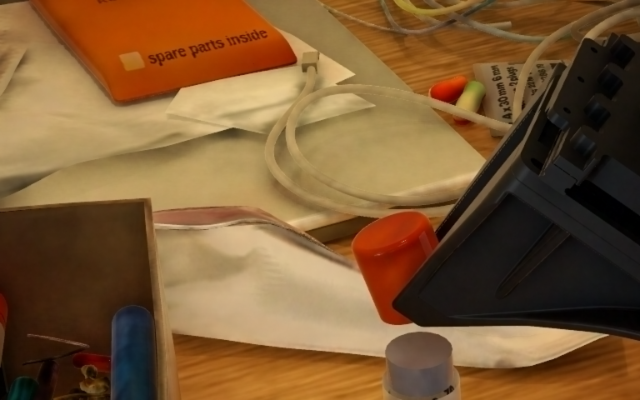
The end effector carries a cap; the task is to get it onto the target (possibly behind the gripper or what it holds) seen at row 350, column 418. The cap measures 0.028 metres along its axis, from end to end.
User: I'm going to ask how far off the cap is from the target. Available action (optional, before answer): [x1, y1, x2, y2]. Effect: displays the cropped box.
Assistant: [300, 150, 550, 400]
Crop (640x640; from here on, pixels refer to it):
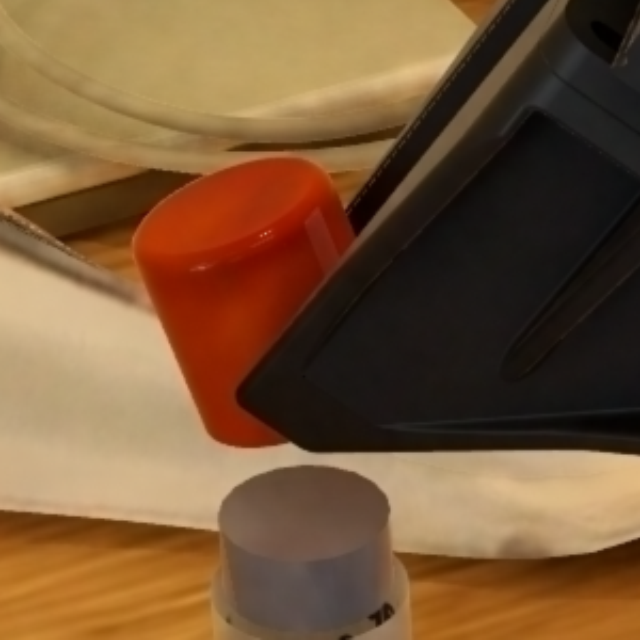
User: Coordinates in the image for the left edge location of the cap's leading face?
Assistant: (204, 424)
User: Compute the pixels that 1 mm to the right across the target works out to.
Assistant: 7.9
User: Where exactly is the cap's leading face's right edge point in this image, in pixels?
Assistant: (405, 357)
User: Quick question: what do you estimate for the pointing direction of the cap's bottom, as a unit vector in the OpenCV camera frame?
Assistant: [0.36, 0.86, 0.36]
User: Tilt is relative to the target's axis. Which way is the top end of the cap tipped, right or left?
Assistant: It's tipped left.
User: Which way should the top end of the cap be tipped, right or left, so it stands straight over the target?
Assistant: It should be tipped right.
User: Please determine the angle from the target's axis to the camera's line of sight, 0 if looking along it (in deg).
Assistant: 56 deg
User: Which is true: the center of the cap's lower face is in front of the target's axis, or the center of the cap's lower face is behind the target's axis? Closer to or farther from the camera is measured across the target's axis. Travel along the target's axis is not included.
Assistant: Behind
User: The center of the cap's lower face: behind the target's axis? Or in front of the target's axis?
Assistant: Behind
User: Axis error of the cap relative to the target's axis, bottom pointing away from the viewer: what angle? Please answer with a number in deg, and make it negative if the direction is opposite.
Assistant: -6
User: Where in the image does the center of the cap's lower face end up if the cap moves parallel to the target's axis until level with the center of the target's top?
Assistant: (310, 496)
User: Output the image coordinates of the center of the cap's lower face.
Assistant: (304, 390)
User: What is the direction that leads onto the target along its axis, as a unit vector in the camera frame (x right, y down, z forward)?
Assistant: [0.07, 0.87, 0.49]
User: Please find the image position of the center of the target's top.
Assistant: (303, 512)
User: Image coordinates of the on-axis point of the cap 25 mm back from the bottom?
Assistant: (235, 221)
